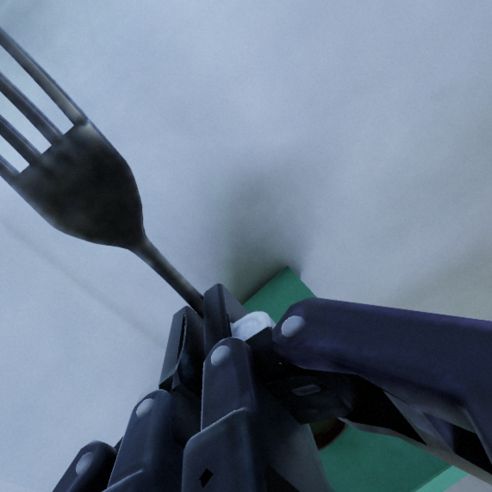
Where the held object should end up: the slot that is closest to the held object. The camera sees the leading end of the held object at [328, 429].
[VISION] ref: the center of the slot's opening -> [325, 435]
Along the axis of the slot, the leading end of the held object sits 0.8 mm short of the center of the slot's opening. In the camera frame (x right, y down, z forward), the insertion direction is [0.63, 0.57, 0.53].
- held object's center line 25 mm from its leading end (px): [304, 405]
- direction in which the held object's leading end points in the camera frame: [0.60, 0.66, 0.45]
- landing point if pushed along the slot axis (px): [329, 430]

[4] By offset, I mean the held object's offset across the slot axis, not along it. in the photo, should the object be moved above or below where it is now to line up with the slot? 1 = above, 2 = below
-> 2

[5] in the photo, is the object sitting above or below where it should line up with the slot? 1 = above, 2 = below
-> 1

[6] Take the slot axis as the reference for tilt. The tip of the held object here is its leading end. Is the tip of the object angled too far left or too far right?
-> Too far left

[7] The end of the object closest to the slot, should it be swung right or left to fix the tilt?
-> It should be swung right.

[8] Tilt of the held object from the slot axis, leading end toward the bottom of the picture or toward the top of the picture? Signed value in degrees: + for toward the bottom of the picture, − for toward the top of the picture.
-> 7
